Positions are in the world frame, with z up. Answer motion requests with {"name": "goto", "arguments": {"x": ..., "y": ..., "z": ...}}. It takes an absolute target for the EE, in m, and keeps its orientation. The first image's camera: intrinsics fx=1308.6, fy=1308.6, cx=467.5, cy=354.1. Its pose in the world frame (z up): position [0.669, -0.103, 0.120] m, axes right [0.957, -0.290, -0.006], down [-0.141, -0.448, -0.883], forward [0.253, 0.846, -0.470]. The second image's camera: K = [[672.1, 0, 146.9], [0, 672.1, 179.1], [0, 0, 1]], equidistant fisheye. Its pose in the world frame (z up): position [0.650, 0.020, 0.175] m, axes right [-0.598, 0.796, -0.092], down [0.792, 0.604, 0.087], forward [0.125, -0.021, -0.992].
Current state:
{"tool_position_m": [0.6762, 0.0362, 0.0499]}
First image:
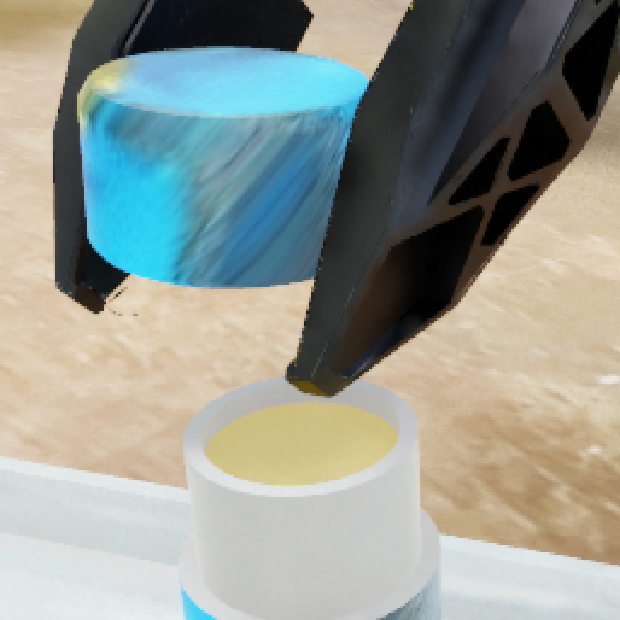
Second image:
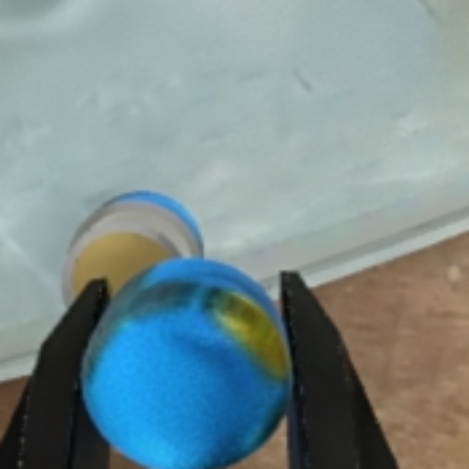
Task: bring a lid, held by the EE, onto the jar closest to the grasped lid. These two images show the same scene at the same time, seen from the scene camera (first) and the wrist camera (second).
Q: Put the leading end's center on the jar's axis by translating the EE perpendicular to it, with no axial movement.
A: {"name": "goto", "arguments": {"x": 0.6801, "y": 0.0211, "z": 0.0499}}
